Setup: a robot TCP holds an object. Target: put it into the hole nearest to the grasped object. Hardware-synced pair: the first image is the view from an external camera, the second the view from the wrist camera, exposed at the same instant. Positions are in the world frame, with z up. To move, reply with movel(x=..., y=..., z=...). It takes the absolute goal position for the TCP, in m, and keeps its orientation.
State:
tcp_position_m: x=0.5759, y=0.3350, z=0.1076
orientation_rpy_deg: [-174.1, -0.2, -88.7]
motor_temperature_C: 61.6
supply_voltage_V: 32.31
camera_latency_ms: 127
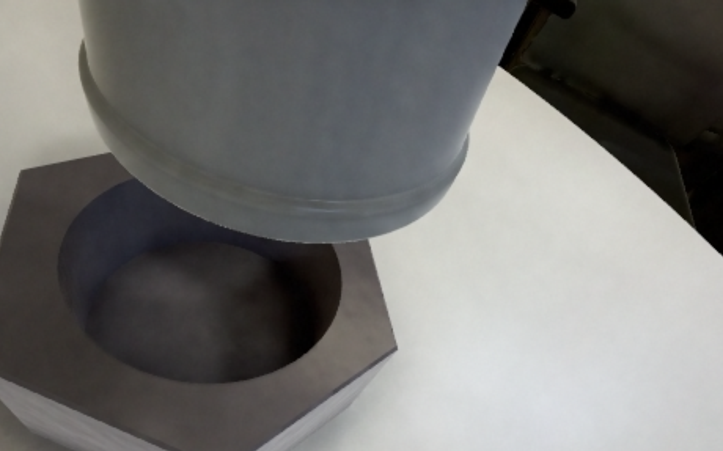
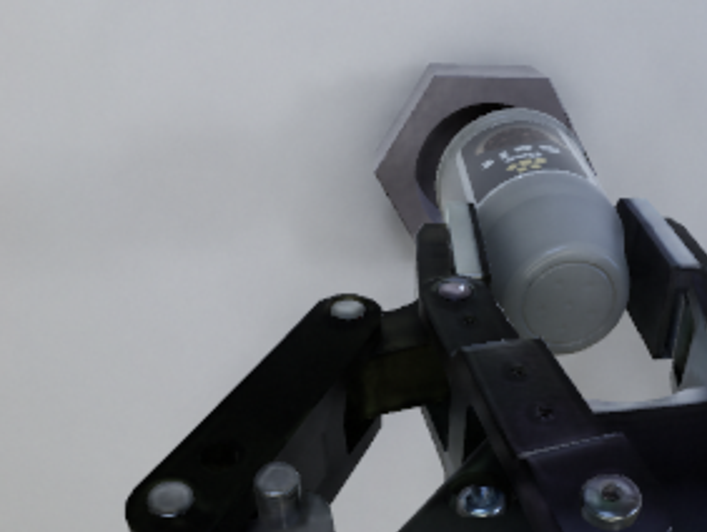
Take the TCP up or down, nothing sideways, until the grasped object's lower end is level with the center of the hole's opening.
movel(x=0.5759, y=0.3350, z=0.0743)

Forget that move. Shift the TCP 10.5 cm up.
movel(x=0.5759, y=0.3350, z=0.2126)
